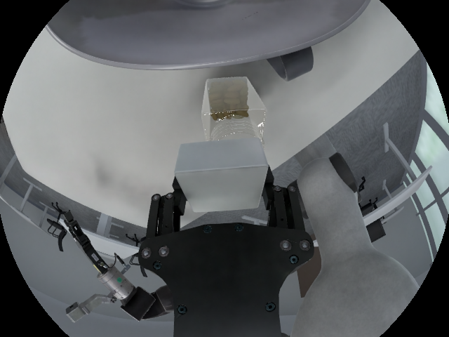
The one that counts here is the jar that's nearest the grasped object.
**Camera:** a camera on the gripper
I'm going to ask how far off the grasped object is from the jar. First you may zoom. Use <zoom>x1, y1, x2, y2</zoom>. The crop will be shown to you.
<zoom>140, 90, 300, 250</zoom>
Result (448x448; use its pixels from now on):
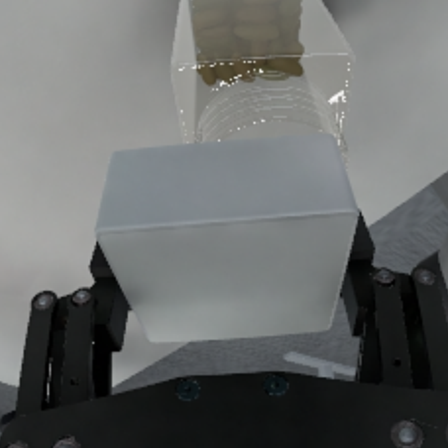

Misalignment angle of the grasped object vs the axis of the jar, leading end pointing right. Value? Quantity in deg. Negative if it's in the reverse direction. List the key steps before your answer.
Leading end at x=229, y=216
20 mm back along its center line: x=232, y=273
If it were straight, that would be at x=233, y=273
The difference has a component of 0.6 px left
At about 3.81 px/mm, that's 0.6 / 3.81 = 0.2 mm
Its back end leans asin(0.2 / 20) = 1° that way, so its leading end points right
Final answer: 1

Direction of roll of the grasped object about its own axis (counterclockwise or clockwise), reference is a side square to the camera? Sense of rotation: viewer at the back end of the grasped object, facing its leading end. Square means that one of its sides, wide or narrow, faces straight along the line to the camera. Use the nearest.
Counterclockwise

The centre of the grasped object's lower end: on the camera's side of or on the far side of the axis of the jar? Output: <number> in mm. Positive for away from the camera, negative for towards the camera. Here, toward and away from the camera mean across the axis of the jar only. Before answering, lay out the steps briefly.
Leading end at x=229, y=216, jar at x=274, y=179
Gap along the axis ≈ 9.1 mm
Pushed straight on, it lands at x=228, y=193
Its miss has a component of 9.1 px away from the camera
Scale that way ≈ 2.33 px/mm
Offset = 9.1 / 2.33 = 3.9 mm
Final answer: 3.9

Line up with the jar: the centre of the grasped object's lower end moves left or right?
Right
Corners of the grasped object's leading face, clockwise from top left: x=108, y=150, x=336, y=132, x=318, y=263, x=153, y=276
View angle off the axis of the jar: 45°
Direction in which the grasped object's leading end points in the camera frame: [-0.05, -0.76, 0.65]
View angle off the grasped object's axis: 49°
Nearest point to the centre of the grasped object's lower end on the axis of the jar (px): x=278, y=201
